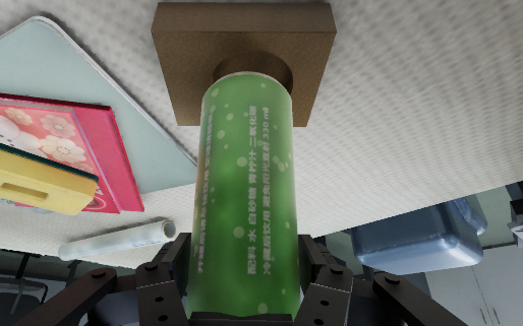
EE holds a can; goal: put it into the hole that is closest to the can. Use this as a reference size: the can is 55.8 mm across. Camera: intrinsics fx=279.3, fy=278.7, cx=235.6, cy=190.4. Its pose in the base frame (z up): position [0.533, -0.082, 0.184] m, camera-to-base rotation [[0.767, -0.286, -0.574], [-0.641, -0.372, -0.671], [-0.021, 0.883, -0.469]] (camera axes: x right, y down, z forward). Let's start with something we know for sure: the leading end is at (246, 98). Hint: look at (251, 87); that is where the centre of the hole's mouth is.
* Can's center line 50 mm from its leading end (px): (245, 170)
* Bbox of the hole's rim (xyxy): [210, 49, 293, 116]
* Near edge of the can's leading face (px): (246, 69)
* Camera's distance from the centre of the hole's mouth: 20.7 cm
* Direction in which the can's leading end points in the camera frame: [0.03, -0.95, 0.33]
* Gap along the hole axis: 18.4 mm
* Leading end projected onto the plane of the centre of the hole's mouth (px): (246, 78)
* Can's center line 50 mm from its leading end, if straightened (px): (246, 163)

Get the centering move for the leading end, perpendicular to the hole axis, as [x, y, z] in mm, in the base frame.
[-2.3, -8.1, 0.0]

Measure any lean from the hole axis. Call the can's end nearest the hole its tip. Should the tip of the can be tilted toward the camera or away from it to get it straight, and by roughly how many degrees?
Away from the camera, 9°

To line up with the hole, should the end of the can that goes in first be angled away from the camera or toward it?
away

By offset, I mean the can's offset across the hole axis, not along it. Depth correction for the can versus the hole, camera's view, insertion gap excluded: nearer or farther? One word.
farther

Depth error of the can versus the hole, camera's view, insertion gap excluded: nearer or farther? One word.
nearer

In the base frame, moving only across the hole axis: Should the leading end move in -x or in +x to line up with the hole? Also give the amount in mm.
-x, 2.3 mm

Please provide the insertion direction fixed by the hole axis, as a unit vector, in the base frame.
[0.00, 0.00, -1.00]

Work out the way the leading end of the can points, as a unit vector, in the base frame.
[0.10, 0.12, -0.99]

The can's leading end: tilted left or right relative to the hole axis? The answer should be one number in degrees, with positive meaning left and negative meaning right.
-1
